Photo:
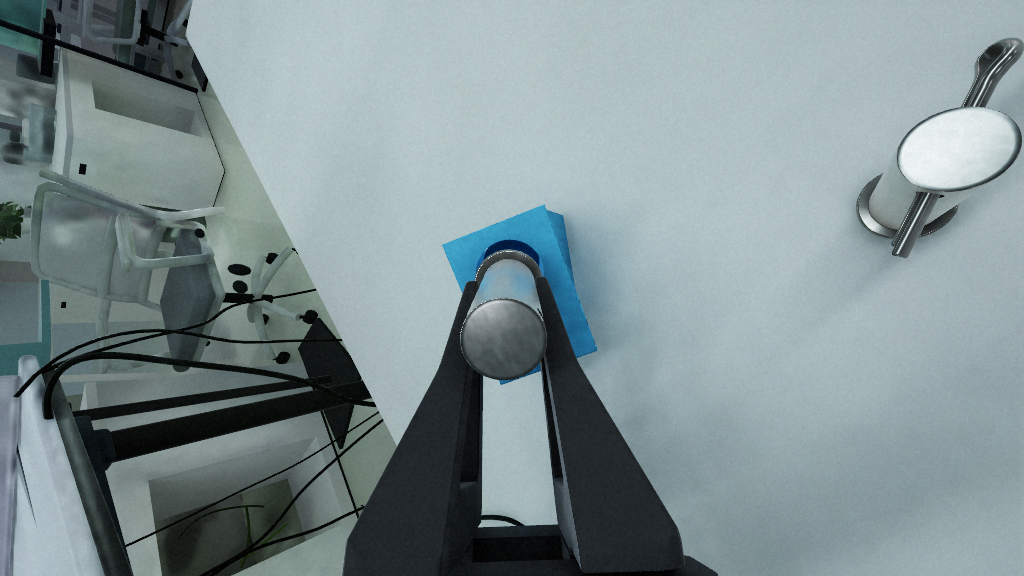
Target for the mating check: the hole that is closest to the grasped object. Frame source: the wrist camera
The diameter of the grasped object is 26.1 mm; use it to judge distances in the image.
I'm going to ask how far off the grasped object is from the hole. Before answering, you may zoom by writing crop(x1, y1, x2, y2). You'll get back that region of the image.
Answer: crop(440, 220, 590, 370)
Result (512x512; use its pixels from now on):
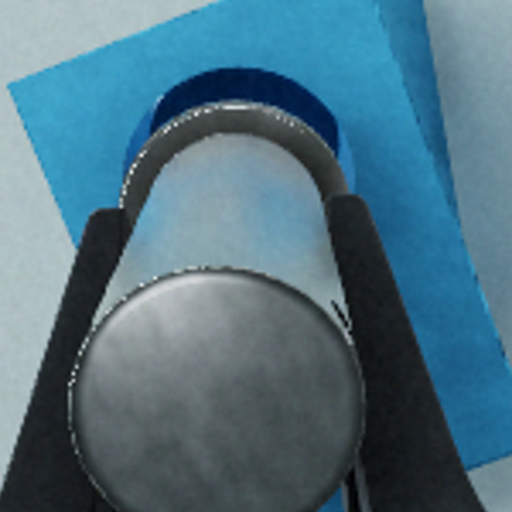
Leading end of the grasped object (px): (235, 215)
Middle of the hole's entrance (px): (238, 183)
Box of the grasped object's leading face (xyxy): [119, 99, 351, 327]
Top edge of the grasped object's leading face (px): (235, 99)
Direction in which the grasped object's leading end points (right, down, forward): [0.01, -0.21, 0.98]
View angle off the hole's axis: 9 deg
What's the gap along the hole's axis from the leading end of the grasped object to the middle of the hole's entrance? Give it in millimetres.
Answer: Can't tell exactly from nearly end-on: probably 9 to 26 mm. A look from the side would settle it.
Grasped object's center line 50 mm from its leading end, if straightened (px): (219, 330)
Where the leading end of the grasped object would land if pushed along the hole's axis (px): (237, 199)
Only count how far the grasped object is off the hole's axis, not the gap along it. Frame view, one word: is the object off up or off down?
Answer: down
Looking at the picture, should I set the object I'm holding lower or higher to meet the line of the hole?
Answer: higher
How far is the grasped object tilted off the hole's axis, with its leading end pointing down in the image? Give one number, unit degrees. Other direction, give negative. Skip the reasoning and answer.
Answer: -1
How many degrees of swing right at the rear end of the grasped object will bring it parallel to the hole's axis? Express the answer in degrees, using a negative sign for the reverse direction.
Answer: 0
